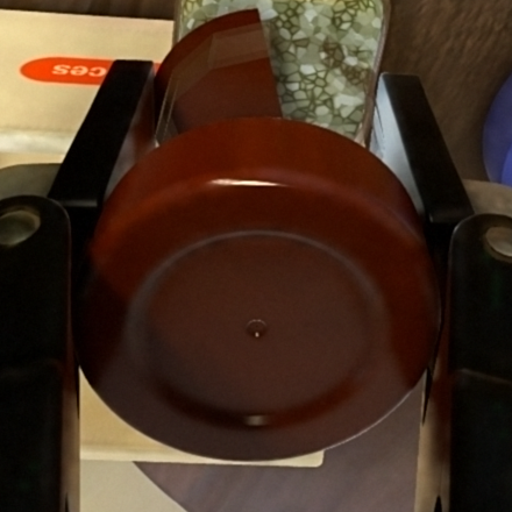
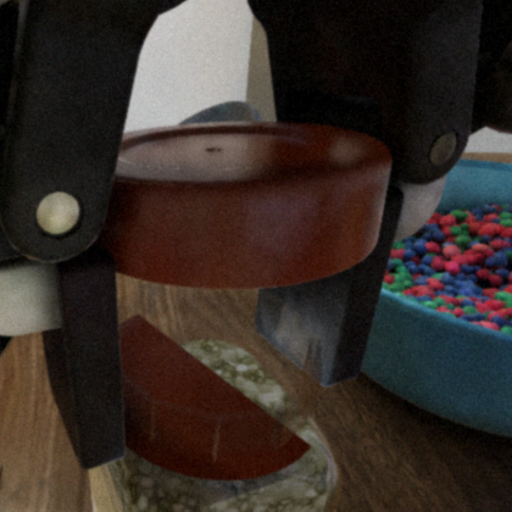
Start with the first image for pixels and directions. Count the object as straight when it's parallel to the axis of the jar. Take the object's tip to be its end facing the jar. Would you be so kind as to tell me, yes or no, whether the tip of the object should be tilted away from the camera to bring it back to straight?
No
